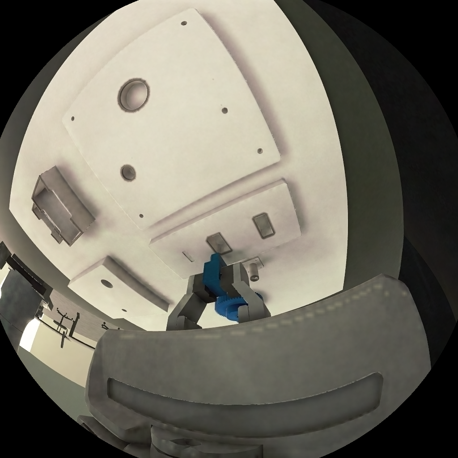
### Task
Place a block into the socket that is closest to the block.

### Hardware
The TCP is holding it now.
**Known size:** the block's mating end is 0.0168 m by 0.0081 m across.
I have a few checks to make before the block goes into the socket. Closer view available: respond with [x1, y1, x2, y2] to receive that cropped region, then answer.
[170, 210, 270, 310]
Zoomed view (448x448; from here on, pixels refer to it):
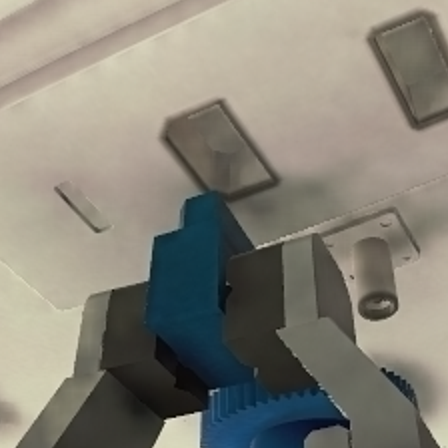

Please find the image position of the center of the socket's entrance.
(217, 156)

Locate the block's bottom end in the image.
(216, 226)

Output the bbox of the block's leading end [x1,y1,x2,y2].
[182, 189, 254, 256]

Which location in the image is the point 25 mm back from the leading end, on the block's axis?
(212, 347)

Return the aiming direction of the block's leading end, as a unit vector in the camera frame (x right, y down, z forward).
[-0.01, -0.61, 0.80]

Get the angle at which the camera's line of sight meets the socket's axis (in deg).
43°

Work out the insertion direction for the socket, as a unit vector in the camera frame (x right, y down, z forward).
[-0.03, -0.61, 0.79]

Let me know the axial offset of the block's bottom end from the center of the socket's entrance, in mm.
6.5 mm

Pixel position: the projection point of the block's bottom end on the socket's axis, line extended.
(216, 183)

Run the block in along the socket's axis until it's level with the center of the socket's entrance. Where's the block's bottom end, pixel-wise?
(217, 200)

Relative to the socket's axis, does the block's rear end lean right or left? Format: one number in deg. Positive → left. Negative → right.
1

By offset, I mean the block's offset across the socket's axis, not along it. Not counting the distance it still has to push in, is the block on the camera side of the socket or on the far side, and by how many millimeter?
On the far side, 10.7 mm.

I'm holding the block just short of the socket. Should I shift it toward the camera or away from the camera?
I should shift it toward the camera.

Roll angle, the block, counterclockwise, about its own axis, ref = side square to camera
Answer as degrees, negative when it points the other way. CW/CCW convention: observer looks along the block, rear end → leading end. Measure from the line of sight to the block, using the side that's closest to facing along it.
28

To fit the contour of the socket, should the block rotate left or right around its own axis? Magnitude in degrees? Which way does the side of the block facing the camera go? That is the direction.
Left, 4°
